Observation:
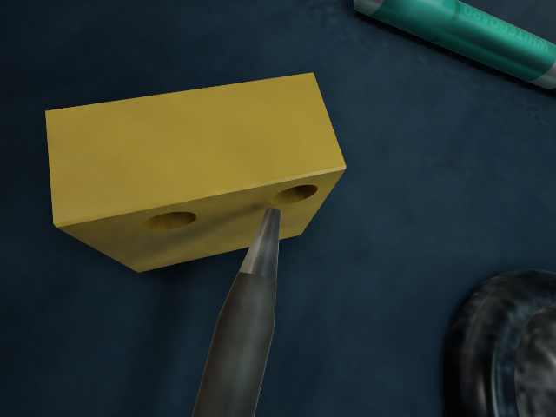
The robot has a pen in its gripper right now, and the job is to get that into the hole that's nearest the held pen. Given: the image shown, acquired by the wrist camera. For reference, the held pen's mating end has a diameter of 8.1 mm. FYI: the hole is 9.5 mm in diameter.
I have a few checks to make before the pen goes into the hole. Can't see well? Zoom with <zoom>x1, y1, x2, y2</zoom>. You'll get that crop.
<zoom>170, 110, 430, 370</zoom>
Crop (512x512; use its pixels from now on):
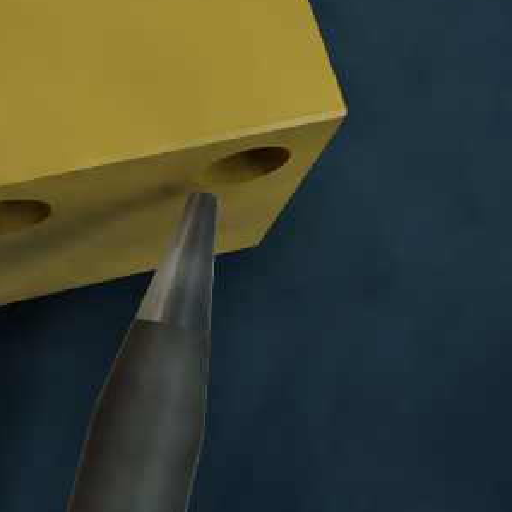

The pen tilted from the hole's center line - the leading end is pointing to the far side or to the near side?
far side

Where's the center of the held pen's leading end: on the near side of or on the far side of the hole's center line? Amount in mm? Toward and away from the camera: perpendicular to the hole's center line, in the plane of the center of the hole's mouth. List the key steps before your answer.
Leading end at [204, 197], hole at [244, 167]
Gap along the axis ≈ 2.0 mm
Pushed straight in, it lands at [199, 178]
Its miss has a component of 2.0 px to the near side
Scale that way ≈ 3.19 px/mm
Offset = 2.0 / 3.19 = 0.6 mm
Final answer: 0.6 mm to the near side

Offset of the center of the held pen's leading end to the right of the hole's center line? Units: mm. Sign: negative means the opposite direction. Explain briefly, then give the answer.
Leading end at [204, 197], hole at [244, 167]
Gap along the axis ≈ 2.0 mm
Pushed straight in, it lands at [199, 178]
Its miss has a component of 46.5 px left
Scale that way ≈ 10.23 px/mm
Offset = 46.5 / 10.23 = 4.5 mm
Final answer: -4.5

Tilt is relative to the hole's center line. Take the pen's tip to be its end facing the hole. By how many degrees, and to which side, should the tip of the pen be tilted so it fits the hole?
27° to the left

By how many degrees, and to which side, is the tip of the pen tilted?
27° to the right
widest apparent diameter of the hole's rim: 97 px
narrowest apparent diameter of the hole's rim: 30 px
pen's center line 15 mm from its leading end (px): [166, 351]
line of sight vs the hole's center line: 72 deg
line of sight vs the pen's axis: 72 deg
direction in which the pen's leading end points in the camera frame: [0.22, -0.92, 0.32]
